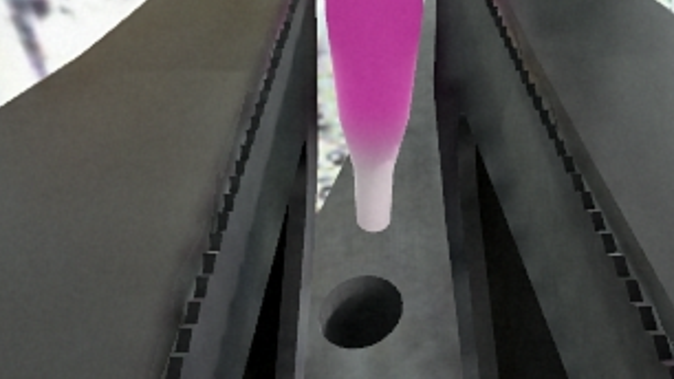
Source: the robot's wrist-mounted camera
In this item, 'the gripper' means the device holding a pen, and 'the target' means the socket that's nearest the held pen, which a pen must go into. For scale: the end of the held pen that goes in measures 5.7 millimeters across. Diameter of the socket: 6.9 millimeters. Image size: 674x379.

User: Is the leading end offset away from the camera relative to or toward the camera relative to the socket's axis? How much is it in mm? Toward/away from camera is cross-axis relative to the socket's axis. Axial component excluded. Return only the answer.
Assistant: Away, 6 mm
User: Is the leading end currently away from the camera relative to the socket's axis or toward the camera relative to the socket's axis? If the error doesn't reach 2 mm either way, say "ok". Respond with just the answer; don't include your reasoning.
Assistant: Away
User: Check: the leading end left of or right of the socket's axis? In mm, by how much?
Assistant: Right, 3 mm
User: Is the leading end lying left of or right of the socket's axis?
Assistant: Right
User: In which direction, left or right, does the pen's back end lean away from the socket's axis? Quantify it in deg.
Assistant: Right, 11 degrees
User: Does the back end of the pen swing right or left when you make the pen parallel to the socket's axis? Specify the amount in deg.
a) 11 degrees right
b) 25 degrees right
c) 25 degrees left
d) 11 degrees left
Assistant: d
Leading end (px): (373, 219)
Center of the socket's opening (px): (360, 311)
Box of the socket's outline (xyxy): [317, 275, 402, 349]
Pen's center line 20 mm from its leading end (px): (374, 32)
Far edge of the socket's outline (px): (350, 278)
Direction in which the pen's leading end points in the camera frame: [-0.02, 0.84, 0.54]
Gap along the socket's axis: 3 mm
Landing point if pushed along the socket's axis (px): (380, 243)
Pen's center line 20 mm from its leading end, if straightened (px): (319, 36)
